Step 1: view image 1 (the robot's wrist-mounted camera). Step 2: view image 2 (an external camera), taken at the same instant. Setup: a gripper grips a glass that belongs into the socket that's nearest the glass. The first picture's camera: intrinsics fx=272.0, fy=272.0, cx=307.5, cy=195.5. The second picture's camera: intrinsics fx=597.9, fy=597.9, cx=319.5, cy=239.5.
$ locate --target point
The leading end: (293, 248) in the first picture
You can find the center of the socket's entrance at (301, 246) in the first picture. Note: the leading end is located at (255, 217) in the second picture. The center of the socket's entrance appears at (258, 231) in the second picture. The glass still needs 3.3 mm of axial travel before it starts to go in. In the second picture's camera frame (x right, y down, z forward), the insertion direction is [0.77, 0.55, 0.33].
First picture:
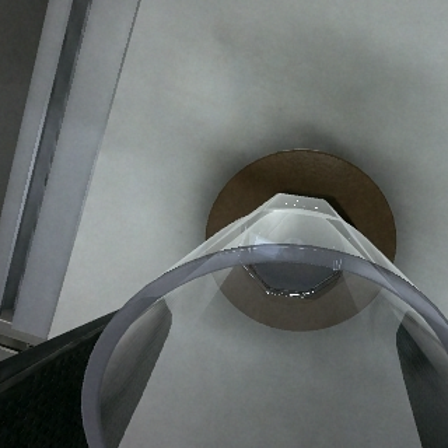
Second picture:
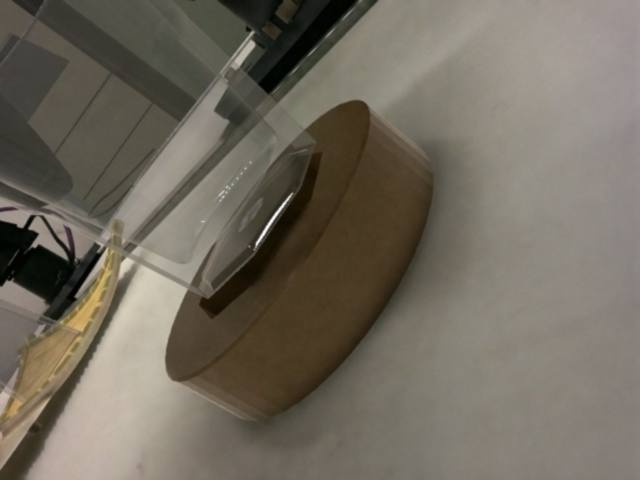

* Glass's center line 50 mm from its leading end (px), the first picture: (288, 328)
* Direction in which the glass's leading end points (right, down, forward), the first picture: [-0.02, -0.22, 0.98]
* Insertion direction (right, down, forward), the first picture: [-0.02, -0.19, 0.98]
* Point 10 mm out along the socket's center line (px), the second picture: (226, 209)
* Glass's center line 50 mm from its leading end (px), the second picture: (80, 92)
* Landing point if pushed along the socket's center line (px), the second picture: (265, 225)
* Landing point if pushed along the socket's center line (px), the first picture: (294, 245)
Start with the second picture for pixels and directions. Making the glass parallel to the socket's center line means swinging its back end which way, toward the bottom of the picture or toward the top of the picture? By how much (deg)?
Down, 1°
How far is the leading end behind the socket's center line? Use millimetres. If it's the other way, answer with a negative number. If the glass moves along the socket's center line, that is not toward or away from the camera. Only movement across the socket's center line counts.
-2.4
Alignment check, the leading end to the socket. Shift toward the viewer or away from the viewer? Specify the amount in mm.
Away, 2.4 mm
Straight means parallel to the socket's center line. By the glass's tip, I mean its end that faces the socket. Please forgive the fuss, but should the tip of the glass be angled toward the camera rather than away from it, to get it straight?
No
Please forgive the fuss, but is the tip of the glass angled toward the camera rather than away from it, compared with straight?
Yes
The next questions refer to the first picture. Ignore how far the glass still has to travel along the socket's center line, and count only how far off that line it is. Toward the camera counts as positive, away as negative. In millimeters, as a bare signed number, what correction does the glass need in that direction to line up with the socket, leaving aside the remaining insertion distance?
-0.7
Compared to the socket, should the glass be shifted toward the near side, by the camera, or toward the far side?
Toward the far side, 0.7 mm.
